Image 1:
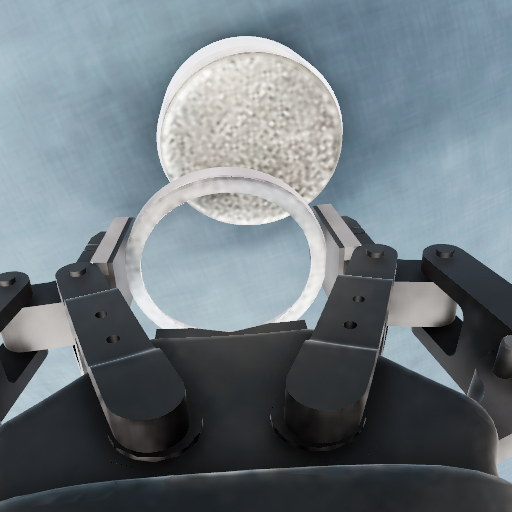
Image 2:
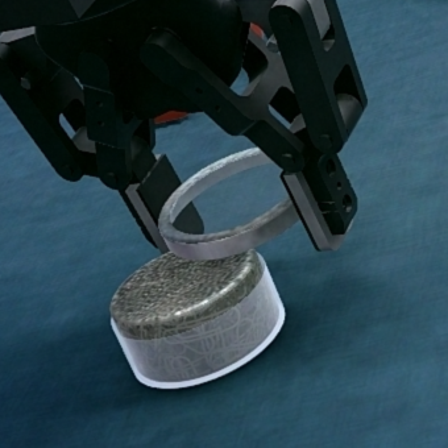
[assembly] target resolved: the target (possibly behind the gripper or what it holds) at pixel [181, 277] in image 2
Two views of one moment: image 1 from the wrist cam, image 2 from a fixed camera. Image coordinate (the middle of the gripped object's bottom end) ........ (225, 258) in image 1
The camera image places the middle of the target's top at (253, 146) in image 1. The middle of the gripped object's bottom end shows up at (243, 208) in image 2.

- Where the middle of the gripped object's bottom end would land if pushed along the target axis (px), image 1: (224, 247)
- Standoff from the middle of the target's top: 6.6 mm

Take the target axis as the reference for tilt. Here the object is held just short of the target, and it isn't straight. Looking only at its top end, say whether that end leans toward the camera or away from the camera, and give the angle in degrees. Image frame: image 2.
Toward the camera, 4.5°

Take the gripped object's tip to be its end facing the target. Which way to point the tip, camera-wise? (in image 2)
Toward the camera.
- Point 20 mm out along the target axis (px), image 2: (160, 230)

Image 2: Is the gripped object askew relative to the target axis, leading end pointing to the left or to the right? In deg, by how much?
Right, 2.5 degrees

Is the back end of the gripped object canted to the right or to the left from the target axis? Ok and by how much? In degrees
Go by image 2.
Left, 2.5 degrees
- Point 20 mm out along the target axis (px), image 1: (262, 174)
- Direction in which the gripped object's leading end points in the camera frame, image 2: [0.34, 0.82, 0.46]
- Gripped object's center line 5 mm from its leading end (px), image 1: (226, 266)

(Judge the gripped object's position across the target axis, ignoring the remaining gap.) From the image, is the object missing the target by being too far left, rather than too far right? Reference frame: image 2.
No

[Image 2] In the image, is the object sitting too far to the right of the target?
Yes

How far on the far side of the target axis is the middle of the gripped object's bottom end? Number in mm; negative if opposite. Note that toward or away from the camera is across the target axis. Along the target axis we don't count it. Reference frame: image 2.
20.3

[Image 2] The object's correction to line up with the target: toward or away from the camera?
Toward
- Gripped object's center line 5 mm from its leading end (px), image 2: (238, 197)
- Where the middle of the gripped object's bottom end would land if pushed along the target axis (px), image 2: (250, 223)
